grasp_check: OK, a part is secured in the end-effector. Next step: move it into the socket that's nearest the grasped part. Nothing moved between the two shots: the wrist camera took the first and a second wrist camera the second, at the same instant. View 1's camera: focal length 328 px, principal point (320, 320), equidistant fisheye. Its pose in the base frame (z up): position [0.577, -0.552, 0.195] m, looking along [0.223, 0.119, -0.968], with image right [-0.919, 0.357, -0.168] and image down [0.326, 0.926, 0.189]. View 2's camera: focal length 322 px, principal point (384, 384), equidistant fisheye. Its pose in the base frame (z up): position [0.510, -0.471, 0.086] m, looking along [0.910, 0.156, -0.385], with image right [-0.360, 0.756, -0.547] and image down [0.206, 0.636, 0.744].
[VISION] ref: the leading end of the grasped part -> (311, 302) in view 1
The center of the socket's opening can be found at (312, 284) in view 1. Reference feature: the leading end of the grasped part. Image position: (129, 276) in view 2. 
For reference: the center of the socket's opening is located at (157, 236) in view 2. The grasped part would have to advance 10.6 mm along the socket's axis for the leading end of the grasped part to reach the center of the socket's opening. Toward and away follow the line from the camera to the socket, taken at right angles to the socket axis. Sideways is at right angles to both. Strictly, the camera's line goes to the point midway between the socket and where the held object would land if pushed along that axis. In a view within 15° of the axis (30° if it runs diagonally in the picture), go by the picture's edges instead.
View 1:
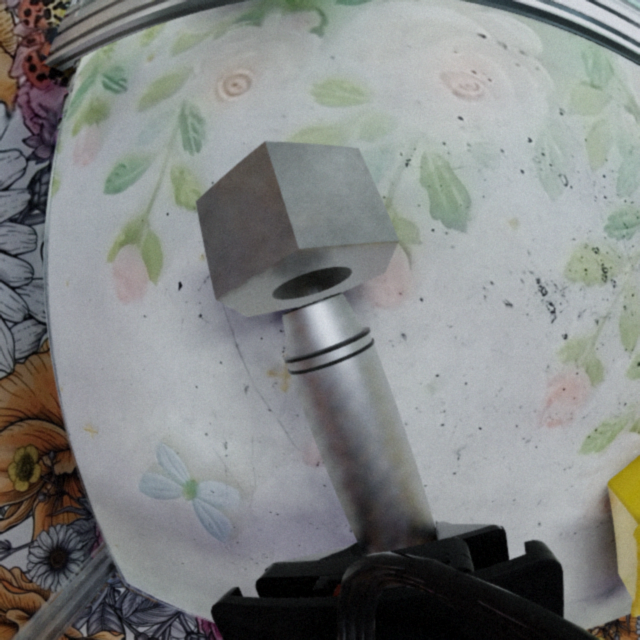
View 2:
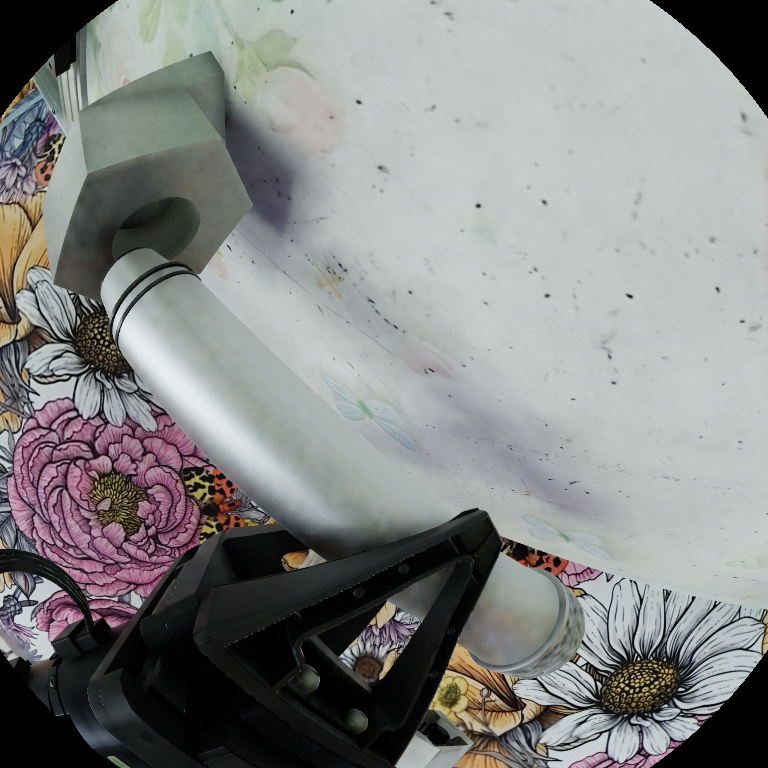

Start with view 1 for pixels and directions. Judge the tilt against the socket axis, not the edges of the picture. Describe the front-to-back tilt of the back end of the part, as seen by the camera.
Leaning away from the camera

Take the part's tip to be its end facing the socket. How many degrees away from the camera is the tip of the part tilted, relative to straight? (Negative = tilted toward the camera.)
-12°

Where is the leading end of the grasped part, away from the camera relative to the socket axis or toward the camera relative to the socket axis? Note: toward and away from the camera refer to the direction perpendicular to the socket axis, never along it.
toward

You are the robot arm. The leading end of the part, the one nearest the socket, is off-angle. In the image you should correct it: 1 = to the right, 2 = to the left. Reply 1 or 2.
1
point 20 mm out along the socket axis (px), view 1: (326, 329)
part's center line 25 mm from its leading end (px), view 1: (334, 364)
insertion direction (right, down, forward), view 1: [-0.30, -0.94, 0.15]
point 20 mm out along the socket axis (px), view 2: (175, 275)
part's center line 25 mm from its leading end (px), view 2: (167, 324)
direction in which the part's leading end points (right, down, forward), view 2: [-0.71, -0.69, -0.13]
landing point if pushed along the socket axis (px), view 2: (121, 255)
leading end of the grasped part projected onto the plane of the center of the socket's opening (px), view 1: (303, 276)

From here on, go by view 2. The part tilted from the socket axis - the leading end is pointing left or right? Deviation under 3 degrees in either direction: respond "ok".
left
